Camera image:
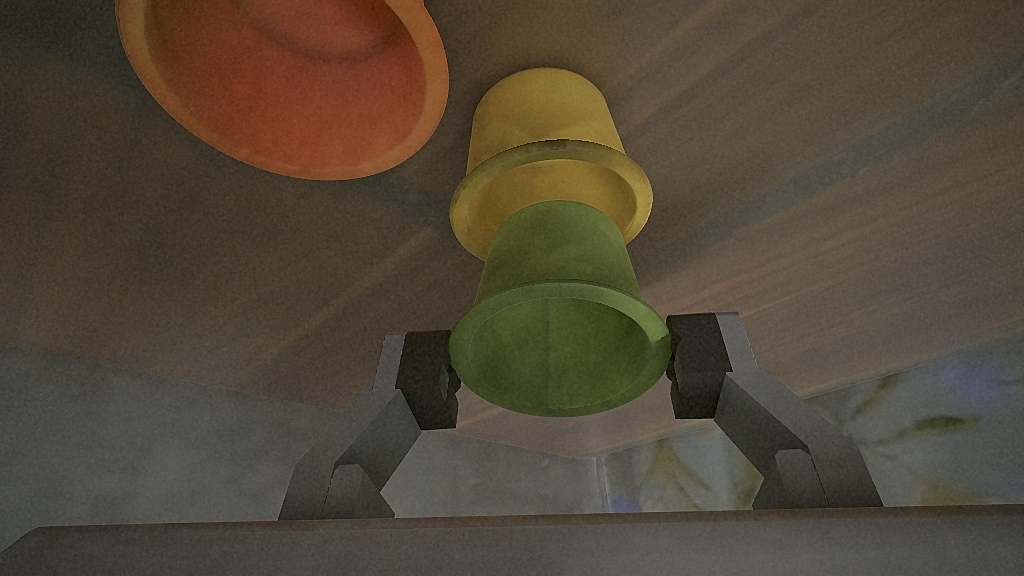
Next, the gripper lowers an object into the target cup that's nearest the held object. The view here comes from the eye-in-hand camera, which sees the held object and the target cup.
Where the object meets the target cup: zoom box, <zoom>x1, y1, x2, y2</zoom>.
<zoom>290, 0, 650, 360</zoom>
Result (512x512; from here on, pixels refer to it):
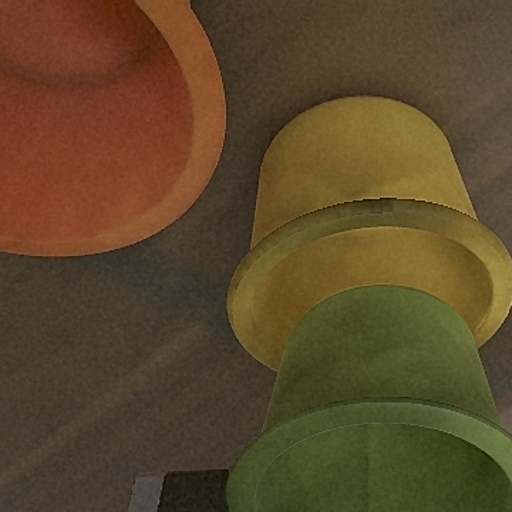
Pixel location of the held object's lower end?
(379, 357)
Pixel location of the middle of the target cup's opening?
(371, 314)
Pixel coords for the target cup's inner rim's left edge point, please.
(252, 329)
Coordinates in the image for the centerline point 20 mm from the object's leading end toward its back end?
(380, 433)
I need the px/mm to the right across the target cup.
5.2
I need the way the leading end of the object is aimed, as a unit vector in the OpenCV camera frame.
[0.04, -0.71, 0.70]
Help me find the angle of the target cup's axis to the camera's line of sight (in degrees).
53 degrees
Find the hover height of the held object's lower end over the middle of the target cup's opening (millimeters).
7.9 mm
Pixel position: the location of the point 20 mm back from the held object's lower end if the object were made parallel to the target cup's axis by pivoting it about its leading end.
(389, 448)
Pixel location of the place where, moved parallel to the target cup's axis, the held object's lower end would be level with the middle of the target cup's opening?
(375, 325)
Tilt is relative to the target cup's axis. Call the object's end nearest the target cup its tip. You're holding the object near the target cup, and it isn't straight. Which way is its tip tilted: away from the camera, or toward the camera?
away
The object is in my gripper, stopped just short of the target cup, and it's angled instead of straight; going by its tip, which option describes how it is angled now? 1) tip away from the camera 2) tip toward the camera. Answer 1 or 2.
1
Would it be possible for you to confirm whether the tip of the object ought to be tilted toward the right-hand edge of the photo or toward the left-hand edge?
It ought to be tilted toward the left-hand edge.
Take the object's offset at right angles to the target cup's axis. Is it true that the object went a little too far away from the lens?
Yes
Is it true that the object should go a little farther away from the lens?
No
